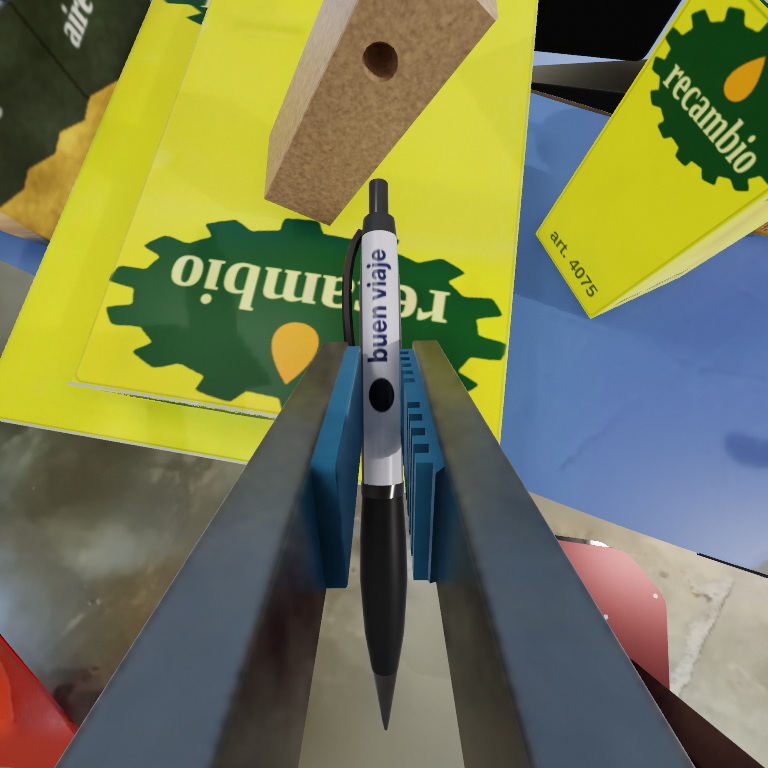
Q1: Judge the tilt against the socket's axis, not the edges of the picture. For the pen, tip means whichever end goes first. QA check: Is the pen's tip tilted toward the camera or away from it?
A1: The tip is tilted 8.1° toward the camera.

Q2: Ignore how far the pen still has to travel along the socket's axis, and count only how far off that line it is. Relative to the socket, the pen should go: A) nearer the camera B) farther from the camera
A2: A

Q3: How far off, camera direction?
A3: 8.8 mm too far from the camera.

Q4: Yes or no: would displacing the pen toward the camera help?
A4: Yes
